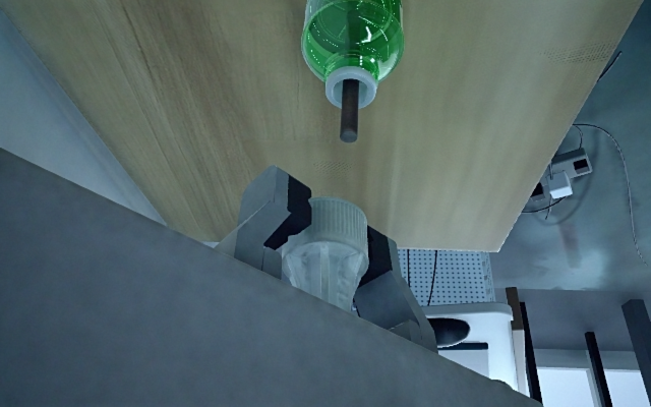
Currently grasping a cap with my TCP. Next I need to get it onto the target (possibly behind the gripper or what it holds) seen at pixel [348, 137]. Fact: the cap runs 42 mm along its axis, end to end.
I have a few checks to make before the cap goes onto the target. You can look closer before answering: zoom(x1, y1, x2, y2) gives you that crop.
zoom(210, 90, 470, 350)
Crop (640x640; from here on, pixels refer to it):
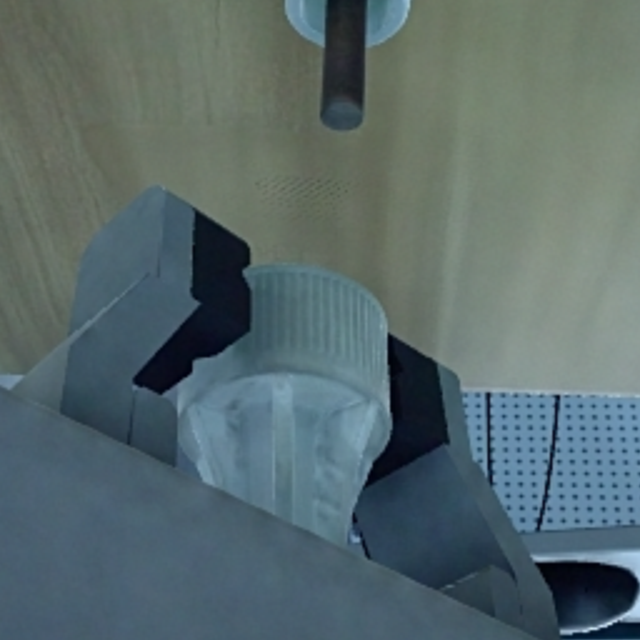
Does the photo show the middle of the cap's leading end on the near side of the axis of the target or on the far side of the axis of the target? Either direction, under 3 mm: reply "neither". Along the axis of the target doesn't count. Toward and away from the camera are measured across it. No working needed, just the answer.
neither
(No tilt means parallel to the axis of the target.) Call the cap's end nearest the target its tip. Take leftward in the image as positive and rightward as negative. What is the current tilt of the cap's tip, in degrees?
3.8°
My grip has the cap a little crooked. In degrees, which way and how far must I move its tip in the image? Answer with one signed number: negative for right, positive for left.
-3.8°
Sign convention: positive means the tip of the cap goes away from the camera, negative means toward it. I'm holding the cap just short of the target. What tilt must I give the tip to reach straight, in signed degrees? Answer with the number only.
-10.5
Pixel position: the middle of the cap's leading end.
(282, 330)
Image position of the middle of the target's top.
(342, 118)
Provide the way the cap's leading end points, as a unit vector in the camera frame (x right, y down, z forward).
[-0.01, -0.74, 0.67]
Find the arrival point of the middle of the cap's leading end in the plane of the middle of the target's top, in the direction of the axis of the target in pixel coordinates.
(297, 119)
